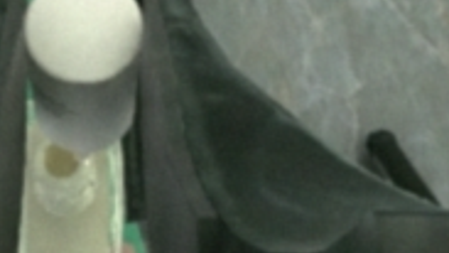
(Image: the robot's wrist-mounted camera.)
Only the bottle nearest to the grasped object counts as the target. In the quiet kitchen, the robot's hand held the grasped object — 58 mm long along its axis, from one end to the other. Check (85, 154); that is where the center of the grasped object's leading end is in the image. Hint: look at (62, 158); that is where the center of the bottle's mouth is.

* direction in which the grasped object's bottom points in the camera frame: [0.00, 0.43, 0.90]
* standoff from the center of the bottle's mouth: 2.1 mm
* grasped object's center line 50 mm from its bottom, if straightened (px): (77, 27)
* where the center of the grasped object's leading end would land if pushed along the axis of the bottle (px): (85, 158)
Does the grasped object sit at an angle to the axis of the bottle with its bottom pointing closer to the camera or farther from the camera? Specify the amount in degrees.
farther, 4 degrees
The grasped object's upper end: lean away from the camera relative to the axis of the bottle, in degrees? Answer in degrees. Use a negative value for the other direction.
-4
